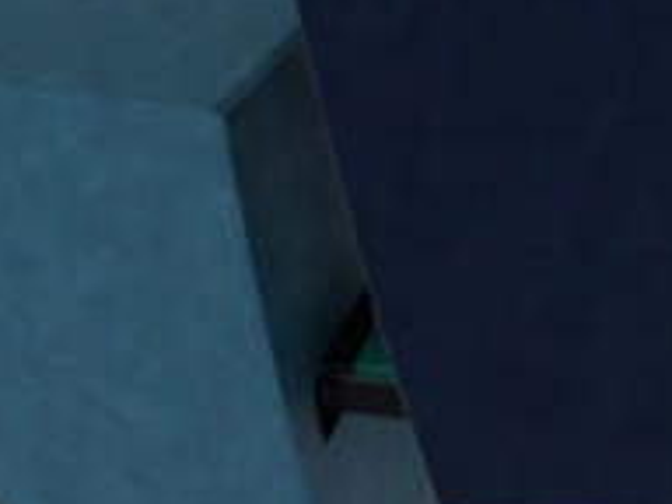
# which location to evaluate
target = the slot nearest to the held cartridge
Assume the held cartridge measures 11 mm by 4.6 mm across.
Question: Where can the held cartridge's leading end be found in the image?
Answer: x=346, y=341

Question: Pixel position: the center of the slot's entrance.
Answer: x=348, y=363

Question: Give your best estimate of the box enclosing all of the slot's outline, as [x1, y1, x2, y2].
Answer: [313, 290, 379, 443]

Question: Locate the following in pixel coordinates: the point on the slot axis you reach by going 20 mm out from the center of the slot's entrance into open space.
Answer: x=618, y=401

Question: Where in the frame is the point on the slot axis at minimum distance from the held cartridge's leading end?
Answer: x=352, y=363

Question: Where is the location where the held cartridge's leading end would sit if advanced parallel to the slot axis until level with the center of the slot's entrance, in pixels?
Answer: x=342, y=341

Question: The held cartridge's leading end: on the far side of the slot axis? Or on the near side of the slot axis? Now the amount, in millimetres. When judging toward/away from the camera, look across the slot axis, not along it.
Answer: 2 mm to the near side

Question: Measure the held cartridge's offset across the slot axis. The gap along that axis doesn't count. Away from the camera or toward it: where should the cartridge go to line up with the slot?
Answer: Away from it

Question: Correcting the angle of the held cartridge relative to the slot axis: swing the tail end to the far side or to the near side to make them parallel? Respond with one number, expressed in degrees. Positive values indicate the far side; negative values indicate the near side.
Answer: 1.1

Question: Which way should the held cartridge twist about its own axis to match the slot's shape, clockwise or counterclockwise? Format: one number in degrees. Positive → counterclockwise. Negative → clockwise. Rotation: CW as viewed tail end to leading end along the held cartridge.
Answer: 2.4
